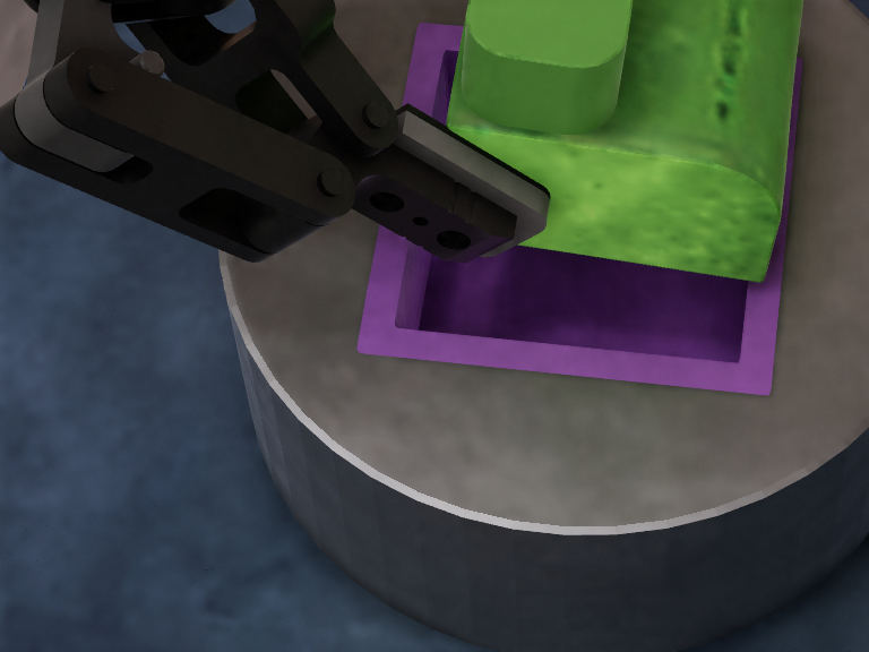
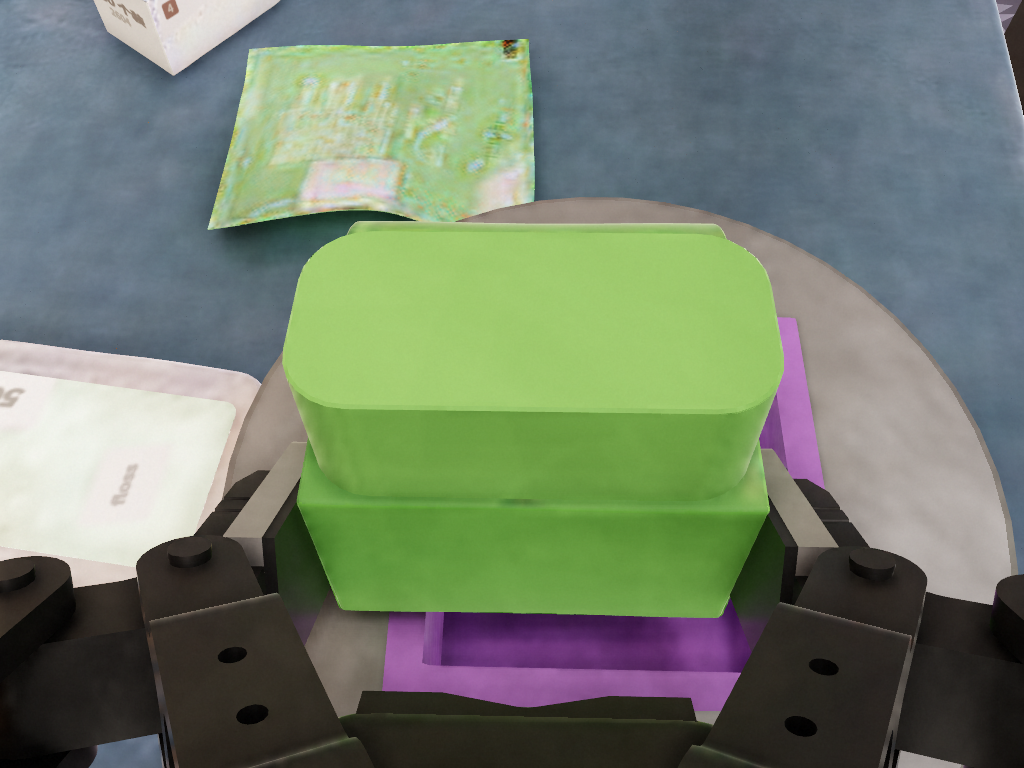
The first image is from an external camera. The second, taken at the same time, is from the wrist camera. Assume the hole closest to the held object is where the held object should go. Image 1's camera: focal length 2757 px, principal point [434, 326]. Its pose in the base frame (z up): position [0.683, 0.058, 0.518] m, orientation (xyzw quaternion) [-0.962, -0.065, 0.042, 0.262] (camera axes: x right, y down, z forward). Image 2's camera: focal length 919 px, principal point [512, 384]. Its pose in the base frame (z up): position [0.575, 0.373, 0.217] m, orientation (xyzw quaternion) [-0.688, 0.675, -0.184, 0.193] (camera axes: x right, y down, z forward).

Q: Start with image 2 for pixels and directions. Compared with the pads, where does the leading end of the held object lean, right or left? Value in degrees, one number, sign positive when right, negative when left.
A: 0
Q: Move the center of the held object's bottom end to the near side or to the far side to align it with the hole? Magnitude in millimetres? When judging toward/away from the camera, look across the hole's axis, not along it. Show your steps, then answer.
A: Image 2: leading end at [532, 451], hole at [612, 489]
Image 1: leading end at [620, 126], hole at [585, 200]
Let g be the gap along the axis, d the offset away from image 2's camera, and s the offset to the right in image 2
s ≈ -15.6 mm
In image 2 it looks 3.7 mm out along the axis: 0.42 g + 0.9 d + 0.1 s = 3.7
In image 1 it looks 14.8 mm out along the axis: 0.55 g - 0.19 d - 0.81 s = 14.8
Solving: g = 5.1 mm, d = 3.5 mm
Final answer: near side, 3.5 mm
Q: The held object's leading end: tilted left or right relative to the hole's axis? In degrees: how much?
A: right, 1 deg
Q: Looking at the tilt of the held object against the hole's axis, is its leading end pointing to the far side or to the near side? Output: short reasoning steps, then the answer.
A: If it were straight, the held object would be seen about 27° from end-on
It's seen about 31° from end-on
Its top leans 31 - 27 = 4° to the far side, so its leading end points to the near side
Final answer: near side
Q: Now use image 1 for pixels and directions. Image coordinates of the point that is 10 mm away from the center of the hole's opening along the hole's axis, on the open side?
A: [585, 172]
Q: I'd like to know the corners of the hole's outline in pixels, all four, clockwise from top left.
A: [443, 49], [769, 80], [739, 363], [393, 327]
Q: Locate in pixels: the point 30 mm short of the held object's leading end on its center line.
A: [635, 36]
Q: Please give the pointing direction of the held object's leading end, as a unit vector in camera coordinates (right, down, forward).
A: [-0.04, 0.51, 0.86]
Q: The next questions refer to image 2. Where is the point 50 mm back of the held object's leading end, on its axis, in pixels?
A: [533, 268]
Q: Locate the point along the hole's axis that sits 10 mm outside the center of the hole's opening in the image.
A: [617, 465]
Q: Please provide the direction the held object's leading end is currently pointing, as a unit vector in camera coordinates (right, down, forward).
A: [0.02, 0.58, 0.81]
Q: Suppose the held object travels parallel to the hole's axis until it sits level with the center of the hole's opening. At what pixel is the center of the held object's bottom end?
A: [532, 463]
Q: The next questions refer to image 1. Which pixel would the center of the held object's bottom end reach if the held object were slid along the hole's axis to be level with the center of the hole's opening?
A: [619, 140]
